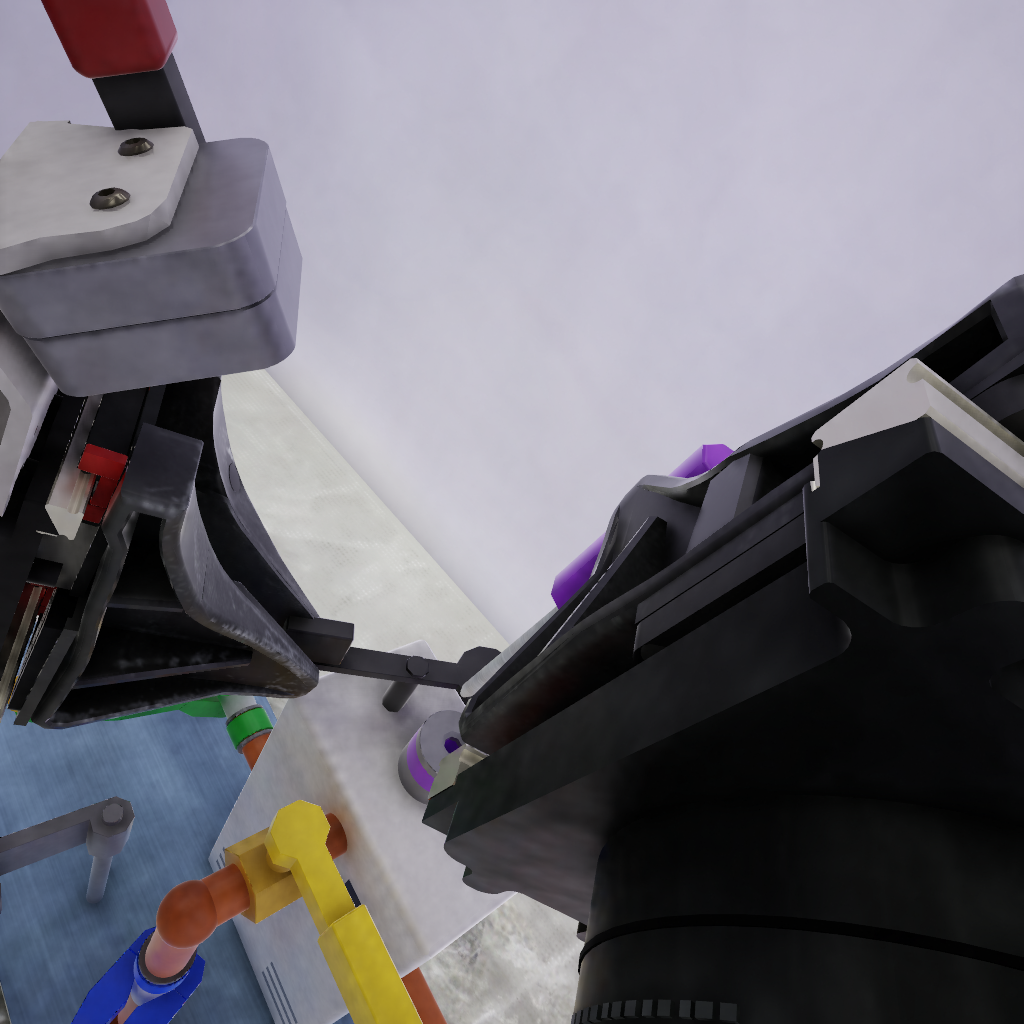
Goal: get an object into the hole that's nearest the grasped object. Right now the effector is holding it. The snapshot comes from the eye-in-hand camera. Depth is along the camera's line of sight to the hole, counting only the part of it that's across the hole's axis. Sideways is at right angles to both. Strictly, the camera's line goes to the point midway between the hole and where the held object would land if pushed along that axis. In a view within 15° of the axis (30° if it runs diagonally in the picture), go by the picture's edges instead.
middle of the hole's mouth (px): (454,744)
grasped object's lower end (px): (463,693)
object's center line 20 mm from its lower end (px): (490,671)
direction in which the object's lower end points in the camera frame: [-0.51, 0.55, 0.66]
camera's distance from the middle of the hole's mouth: 28.1 cm
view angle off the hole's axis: 33.8°
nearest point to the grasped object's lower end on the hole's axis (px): (484,710)
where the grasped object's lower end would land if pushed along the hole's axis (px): (434,728)
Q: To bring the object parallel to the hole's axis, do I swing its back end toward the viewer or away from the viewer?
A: away
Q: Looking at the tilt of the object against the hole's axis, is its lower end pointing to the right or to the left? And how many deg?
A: 6.5° left
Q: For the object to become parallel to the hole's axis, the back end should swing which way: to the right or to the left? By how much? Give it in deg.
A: 6.5° left
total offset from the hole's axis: 0.95 cm
